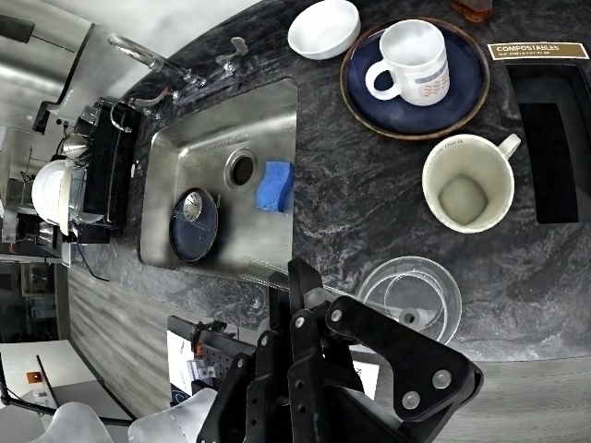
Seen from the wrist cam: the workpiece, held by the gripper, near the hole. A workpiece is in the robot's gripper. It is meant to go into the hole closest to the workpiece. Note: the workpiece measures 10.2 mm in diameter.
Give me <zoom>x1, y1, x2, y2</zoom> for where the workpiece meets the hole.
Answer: <zoom>360, 260, 460, 360</zoom>
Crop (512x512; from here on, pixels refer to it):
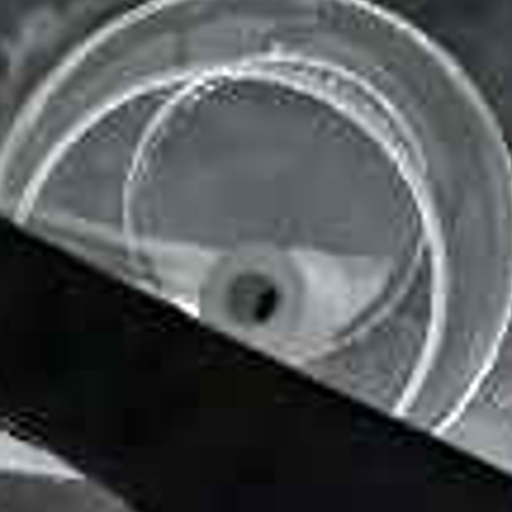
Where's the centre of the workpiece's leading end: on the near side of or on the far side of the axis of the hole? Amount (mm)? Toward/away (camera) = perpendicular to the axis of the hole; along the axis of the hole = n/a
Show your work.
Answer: Leading end at (187, 278), hole at (251, 298)
Gap along the axis ≈ 19.0 mm
Pushed straight in, it lands at (211, 289)
Its miss has a component of 39.5 px to the far side
Scale that way ≈ 4.27 px/mm
Offset = 39.5 / 4.27 = 9.3 mm
=> 9.3 mm to the far side
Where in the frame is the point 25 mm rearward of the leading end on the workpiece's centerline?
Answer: (146, 267)
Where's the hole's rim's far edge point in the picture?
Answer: (227, 287)
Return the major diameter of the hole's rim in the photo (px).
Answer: 57
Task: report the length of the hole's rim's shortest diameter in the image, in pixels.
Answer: 52
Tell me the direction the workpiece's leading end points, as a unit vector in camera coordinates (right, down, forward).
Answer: [0.62, 0.37, 0.69]
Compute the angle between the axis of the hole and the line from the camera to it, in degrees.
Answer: 16
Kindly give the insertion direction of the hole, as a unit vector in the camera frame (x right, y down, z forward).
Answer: [0.59, 0.41, 0.69]
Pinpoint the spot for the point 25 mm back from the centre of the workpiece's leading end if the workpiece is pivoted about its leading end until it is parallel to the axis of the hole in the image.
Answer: (150, 262)
